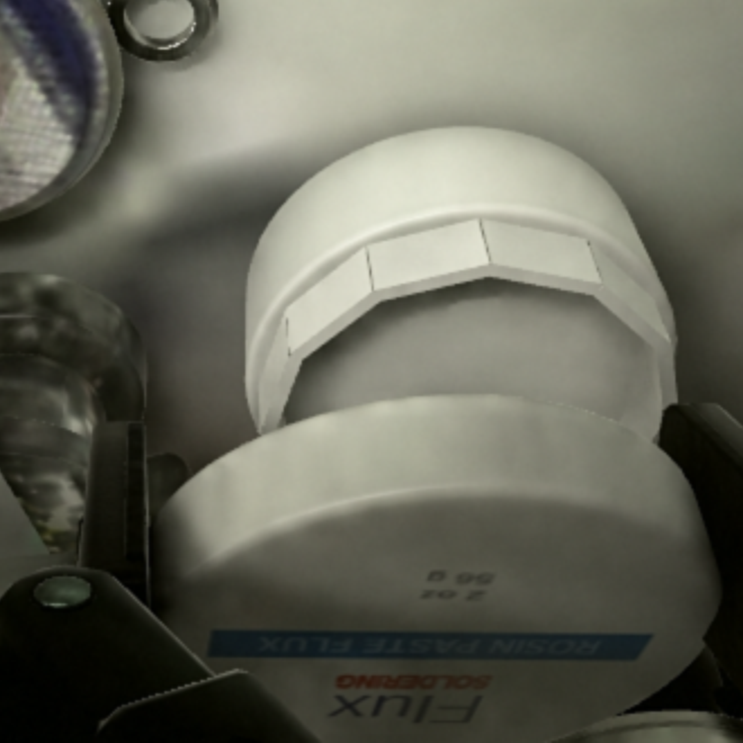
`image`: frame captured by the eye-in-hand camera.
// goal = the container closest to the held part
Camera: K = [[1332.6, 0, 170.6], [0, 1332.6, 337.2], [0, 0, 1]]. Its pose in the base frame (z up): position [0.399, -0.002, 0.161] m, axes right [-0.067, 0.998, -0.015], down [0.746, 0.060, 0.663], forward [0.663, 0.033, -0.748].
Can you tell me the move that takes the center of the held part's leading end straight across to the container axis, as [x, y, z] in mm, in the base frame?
[9.0, 13.6, 0.0]
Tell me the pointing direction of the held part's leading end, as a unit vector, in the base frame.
[-0.13, -0.06, -0.99]
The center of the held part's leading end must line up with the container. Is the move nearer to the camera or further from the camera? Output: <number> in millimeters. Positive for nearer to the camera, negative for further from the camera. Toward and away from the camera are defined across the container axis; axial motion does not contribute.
-13
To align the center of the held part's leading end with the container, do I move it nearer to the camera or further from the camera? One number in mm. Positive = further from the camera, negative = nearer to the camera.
13
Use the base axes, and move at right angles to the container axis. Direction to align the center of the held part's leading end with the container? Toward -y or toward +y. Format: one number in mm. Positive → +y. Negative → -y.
14
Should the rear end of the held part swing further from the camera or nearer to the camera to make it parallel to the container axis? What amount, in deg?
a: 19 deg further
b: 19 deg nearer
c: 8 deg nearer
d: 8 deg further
c
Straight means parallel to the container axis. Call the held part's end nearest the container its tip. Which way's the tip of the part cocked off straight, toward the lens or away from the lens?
Toward
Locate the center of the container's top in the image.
(469, 426)
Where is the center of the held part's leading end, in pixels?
(410, 556)
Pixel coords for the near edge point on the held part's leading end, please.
(372, 394)
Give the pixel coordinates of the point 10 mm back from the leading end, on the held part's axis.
(423, 634)
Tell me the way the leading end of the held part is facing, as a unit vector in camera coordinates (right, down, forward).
[-0.03, -0.76, 0.65]
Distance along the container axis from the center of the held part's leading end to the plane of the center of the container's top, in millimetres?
31 mm
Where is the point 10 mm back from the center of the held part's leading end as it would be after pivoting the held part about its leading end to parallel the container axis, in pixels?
(421, 627)
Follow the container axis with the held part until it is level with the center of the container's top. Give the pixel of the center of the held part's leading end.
(382, 373)
